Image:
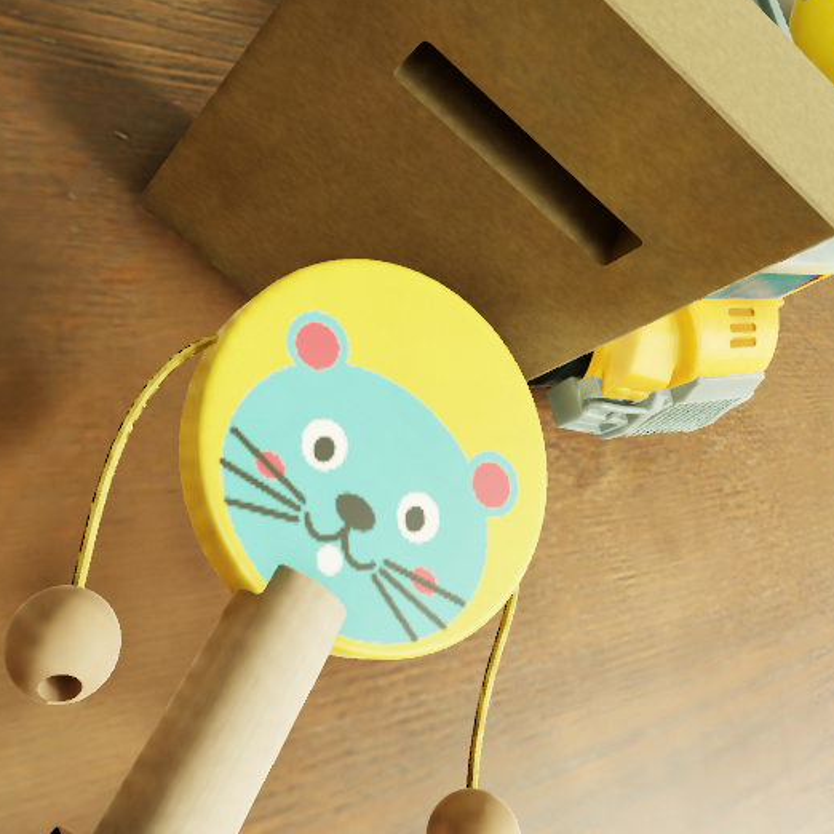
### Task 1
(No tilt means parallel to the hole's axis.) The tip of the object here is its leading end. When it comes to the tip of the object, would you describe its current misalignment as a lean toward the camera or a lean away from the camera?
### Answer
Toward
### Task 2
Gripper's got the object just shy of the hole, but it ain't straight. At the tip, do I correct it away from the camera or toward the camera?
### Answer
Away
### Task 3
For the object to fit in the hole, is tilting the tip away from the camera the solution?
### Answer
Yes
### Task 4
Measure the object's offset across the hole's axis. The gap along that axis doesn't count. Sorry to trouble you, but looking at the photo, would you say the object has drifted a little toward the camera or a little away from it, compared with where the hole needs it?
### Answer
away
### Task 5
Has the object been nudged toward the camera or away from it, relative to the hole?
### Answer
Away from it
